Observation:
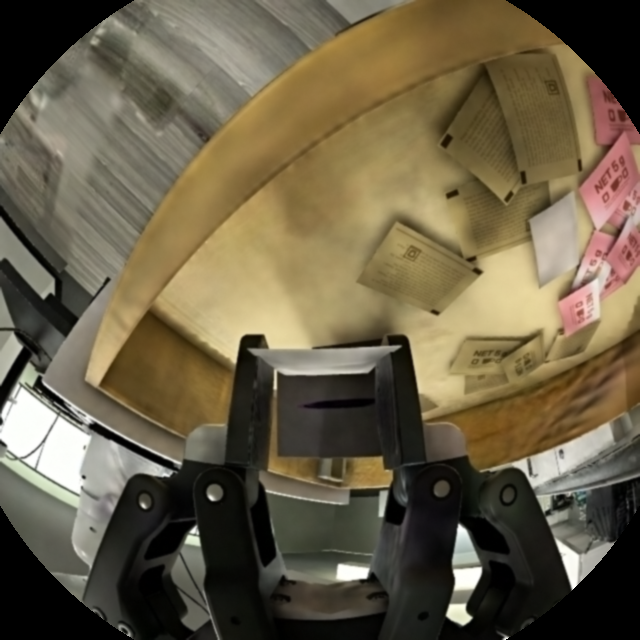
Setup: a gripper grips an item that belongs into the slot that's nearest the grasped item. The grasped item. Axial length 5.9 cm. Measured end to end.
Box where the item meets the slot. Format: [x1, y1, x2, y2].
[200, 250, 440, 490]
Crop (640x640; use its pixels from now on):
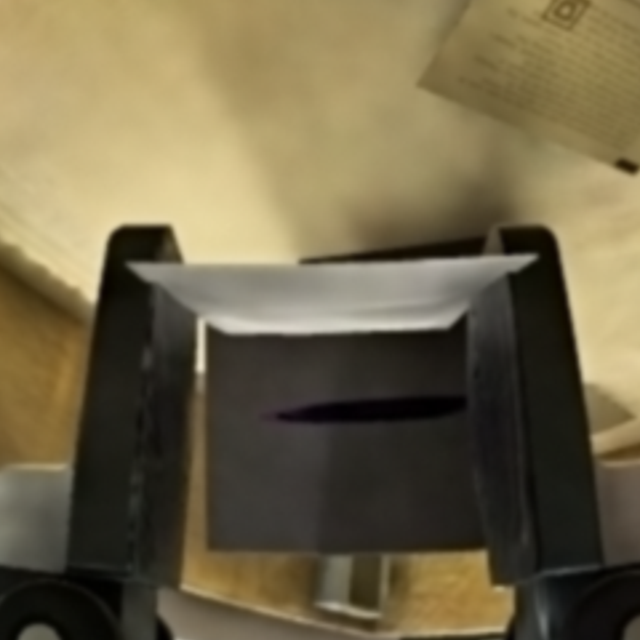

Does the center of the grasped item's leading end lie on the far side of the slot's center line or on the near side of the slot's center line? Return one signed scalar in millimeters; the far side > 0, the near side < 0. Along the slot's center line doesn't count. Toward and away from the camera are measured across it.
+9.1

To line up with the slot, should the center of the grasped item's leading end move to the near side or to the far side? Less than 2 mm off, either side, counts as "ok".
near side

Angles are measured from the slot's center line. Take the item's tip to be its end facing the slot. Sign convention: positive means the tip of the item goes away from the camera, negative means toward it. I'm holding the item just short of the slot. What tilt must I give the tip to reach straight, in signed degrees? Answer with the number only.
-16.2

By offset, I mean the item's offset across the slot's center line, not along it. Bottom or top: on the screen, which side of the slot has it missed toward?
top

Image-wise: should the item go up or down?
Down

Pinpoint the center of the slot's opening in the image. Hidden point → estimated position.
(375, 410)

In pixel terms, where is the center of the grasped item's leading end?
(339, 331)

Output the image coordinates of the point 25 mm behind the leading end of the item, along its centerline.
(335, 312)

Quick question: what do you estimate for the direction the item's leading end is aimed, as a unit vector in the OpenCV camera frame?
[0.05, 0.31, 0.95]

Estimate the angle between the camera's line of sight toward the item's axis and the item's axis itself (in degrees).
6.0

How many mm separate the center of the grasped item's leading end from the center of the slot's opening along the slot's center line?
Can't tell exactly when looking along the axis: probably 4 to 18 mm. A side view would help.

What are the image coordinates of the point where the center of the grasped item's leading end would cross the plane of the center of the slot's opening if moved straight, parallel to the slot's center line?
(355, 340)
